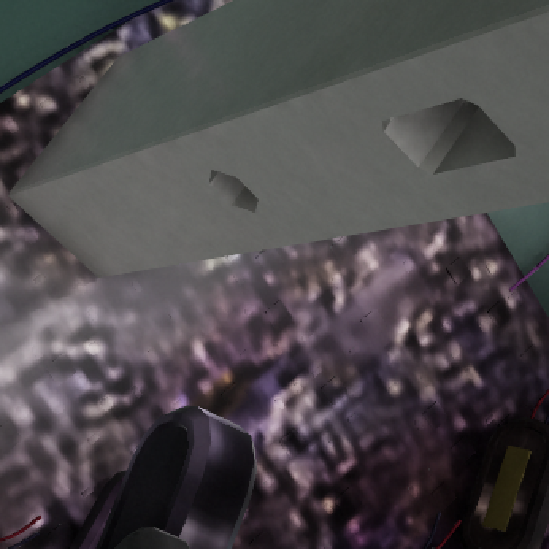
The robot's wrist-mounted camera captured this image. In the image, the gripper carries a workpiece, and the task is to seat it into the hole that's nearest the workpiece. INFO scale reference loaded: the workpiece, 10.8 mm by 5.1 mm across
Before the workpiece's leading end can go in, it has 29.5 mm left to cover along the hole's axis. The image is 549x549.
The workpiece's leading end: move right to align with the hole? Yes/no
yes
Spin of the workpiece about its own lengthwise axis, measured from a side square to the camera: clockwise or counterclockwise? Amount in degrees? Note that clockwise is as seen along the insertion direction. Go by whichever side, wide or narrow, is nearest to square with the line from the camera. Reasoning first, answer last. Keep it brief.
Across its leading end, its midline runs from (182, 401) to (243, 428)
Square to the camera, that would run from (178, 401) to (247, 428)
So it's rolled about 26° clockwise
=> clockwise, 26°
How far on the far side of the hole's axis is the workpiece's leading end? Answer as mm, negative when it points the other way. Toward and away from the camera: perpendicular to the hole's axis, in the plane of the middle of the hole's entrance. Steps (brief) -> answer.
Leading end at (213, 415), hole at (446, 138)
Gap along the axis ≈ 29.5 mm
Pushed straight in, it lands at (429, 107)
Its miss has a component of 16.0 px towards the camera
Scale that way ≈ 6.81 px/mm
Offset = 16.0 / 6.81 = 2.3 mm
=> -2.3
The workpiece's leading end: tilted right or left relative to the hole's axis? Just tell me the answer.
left
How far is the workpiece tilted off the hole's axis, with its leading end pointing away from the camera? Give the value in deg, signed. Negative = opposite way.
-9
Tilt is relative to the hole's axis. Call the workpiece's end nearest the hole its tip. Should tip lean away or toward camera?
away
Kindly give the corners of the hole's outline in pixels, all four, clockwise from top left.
(375, 122), (469, 96), (523, 154), (426, 175)
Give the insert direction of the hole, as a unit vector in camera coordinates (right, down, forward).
[0.56, -0.77, 0.31]
